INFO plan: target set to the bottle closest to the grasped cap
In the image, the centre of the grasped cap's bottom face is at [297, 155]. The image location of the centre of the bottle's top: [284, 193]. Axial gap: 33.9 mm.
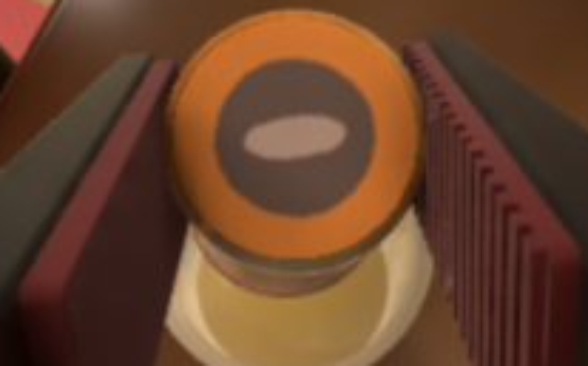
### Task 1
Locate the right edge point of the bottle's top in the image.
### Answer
[381, 194]

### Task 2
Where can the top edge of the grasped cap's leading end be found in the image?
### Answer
[297, 36]

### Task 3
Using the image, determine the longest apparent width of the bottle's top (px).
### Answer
193 px

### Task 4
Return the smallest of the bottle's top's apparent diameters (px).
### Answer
187 px

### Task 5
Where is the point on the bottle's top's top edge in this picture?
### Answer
[285, 100]

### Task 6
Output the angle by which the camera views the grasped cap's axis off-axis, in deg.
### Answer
9°

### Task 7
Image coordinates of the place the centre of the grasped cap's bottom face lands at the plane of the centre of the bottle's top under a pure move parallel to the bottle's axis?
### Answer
[297, 203]

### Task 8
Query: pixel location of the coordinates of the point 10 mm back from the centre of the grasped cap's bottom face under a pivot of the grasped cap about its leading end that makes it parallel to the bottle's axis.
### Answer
[297, 135]

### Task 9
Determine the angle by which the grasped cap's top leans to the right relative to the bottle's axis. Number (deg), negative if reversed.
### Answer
-1

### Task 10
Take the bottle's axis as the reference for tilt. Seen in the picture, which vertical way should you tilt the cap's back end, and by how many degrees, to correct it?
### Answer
Up, 5°

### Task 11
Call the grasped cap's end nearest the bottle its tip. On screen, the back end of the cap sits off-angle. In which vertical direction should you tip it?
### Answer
Up

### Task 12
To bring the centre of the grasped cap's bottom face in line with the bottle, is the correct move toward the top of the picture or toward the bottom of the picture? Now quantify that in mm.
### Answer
up, 1.8 mm
